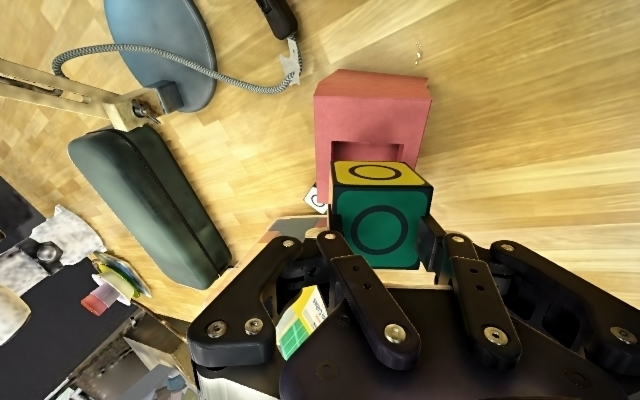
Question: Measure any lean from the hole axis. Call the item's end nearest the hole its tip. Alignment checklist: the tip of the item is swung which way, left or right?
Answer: left

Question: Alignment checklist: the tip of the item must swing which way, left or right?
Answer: right

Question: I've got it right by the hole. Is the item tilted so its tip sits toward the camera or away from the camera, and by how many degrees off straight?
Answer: Tip away from the camera, 18°

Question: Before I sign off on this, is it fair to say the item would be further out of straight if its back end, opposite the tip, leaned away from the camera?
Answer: No
